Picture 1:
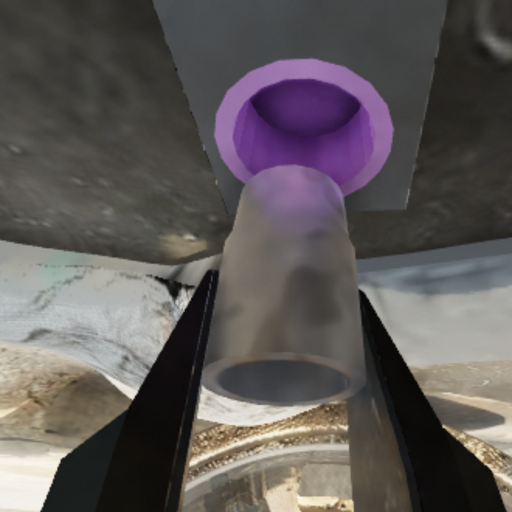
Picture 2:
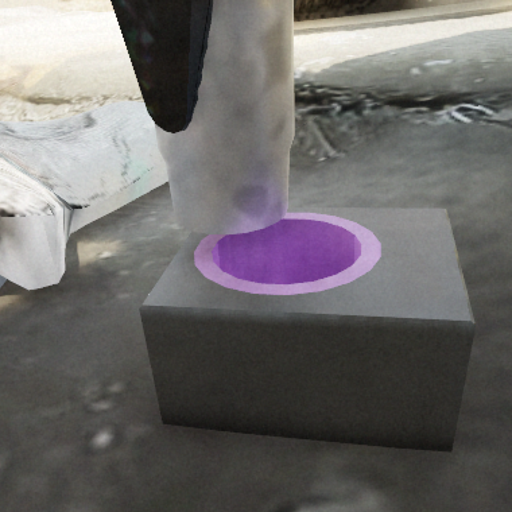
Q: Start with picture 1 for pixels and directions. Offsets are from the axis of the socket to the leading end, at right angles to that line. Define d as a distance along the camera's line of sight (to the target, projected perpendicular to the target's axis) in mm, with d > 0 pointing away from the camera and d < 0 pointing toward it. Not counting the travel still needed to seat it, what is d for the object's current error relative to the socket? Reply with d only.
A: 12.3

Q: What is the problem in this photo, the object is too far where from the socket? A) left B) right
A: A

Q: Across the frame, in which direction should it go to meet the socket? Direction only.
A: right
